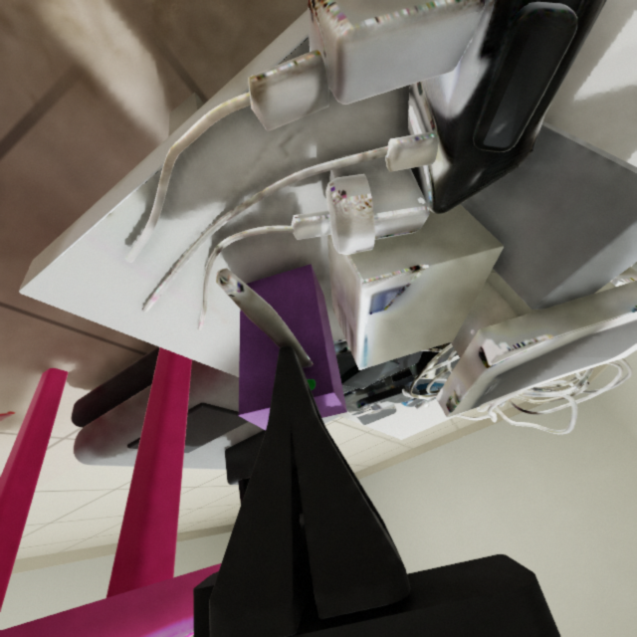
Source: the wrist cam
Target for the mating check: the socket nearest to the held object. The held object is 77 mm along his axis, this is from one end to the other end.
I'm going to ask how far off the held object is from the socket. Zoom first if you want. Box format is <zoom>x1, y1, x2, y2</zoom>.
<zoom>250, 320, 350, 420</zoom>
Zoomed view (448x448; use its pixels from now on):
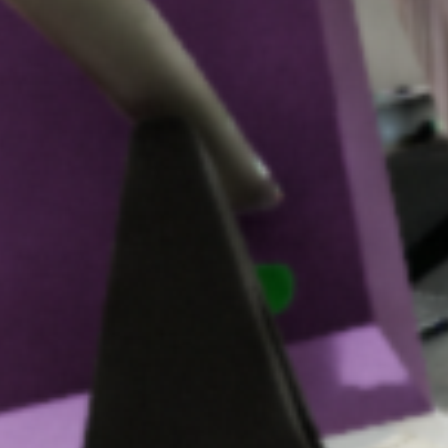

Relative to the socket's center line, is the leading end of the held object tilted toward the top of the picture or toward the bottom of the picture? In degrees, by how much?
Up, 4 degrees

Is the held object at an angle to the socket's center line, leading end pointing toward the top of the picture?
Yes

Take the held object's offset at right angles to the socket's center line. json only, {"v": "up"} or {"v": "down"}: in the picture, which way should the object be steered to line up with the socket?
{"v": "down"}
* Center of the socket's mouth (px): (243, 294)
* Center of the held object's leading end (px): (249, 204)
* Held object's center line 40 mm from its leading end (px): (108, 46)
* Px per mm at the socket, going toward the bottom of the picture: 9.2
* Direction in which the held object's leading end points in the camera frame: [0.26, 0.47, 0.85]
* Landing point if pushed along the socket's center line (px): (250, 205)
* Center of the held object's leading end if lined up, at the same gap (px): (243, 293)
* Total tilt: 4 degrees
